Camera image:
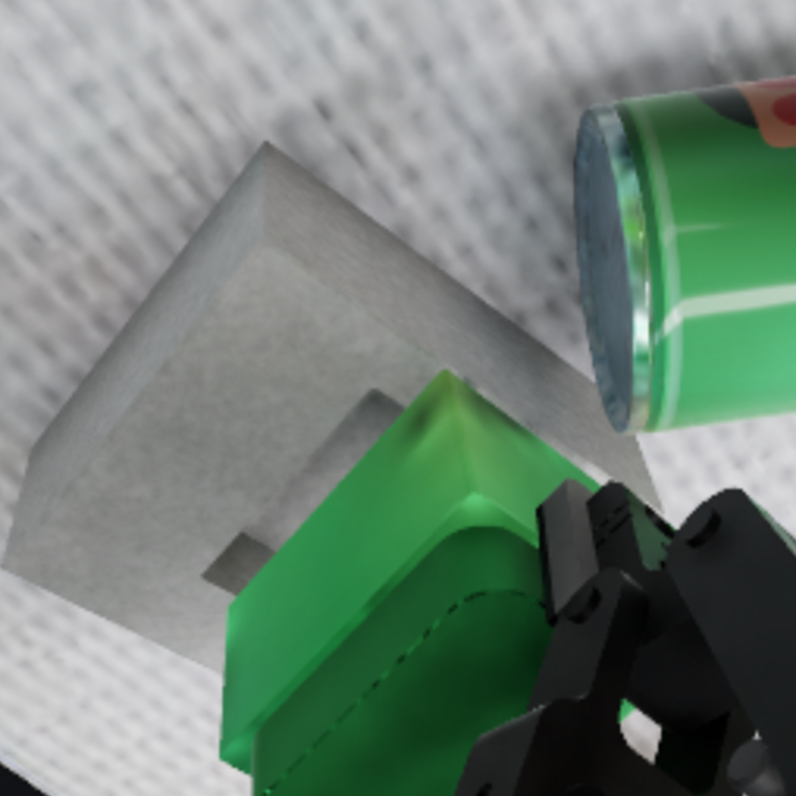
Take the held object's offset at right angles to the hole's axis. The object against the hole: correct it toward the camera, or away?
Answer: away
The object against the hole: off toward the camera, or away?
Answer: toward the camera
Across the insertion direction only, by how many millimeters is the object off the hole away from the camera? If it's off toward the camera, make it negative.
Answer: -28.7 mm
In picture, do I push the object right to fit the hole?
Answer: No
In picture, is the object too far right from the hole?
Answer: Yes
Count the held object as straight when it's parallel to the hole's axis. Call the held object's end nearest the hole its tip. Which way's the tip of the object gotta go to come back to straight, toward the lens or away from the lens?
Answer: Toward
